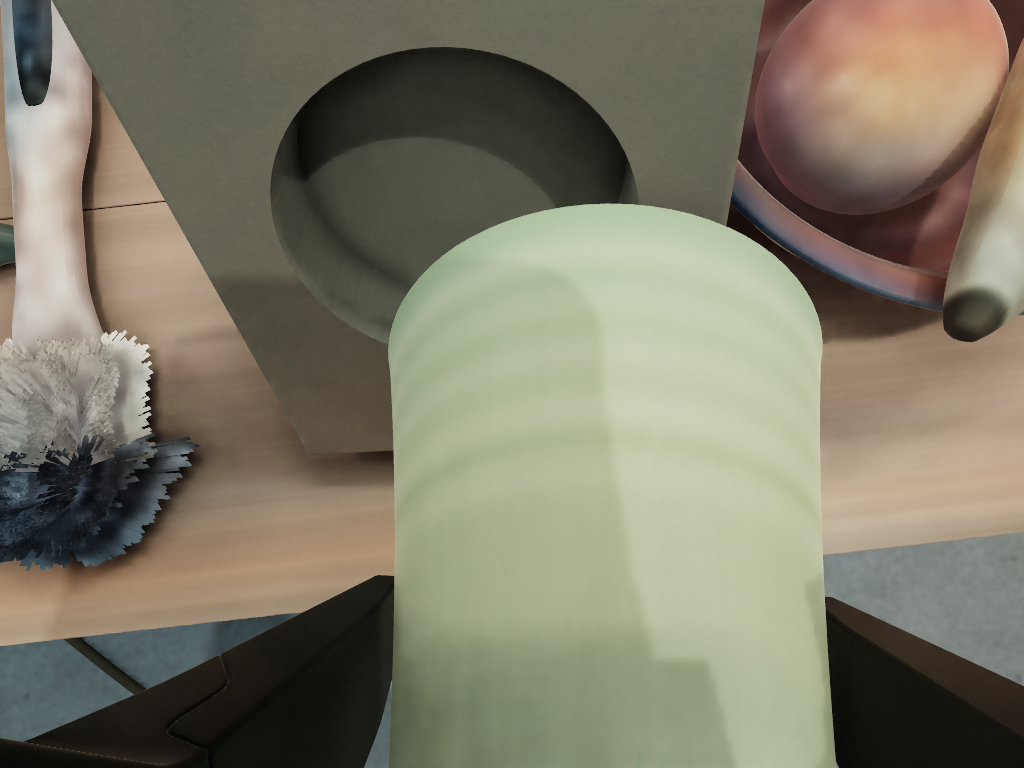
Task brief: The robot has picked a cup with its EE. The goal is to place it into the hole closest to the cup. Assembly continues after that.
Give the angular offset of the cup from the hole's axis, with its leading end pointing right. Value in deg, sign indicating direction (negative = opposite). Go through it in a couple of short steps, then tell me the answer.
Leading end at (596, 378)
50 mm back along its center line: (601, 642)
If it were straight, that would be at (624, 641)
The difference has a component of 22.5 px left
At about 7.03 px/mm, that's 22.5 / 7.03 = 3.2 mm
Its rear end leans asin(3.2 / 50) = 4° that way, so its leading end points right
Answer: 4
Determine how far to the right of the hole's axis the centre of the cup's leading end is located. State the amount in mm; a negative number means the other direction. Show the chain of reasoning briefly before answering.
Leading end at (596, 378), hole at (457, 235)
Gap along the axis ≈ 38.0 mm
Pushed straight in, it lands at (583, 255)
Its miss has a component of 126.7 px right
Scale that way ≈ 4.41 px/mm
Offset = 126.7 / 4.41 = 28.7 mm
Answer: 28.7
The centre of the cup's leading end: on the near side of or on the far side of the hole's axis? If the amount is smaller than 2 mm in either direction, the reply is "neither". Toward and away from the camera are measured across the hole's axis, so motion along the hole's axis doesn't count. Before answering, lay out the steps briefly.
Leading end at (596, 378), hole at (457, 235)
Gap along the axis ≈ 38.0 mm
Pushed straight in, it lands at (583, 255)
Its miss has a component of 21.6 px to the far side
Scale that way ≈ 3.6 px/mm
Offset = 21.6 / 3.6 = 6.0 mm
Answer: Far side
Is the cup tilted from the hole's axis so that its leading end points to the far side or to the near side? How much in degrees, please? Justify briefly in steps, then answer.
If it were straight, the cup would be seen about 49° from end-on
It's seen about 49° from end-on
Its rear end leans 49 - 49 = 0°
Answer: 0°
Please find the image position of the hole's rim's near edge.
(439, 46)
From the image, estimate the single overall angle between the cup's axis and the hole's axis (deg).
4°
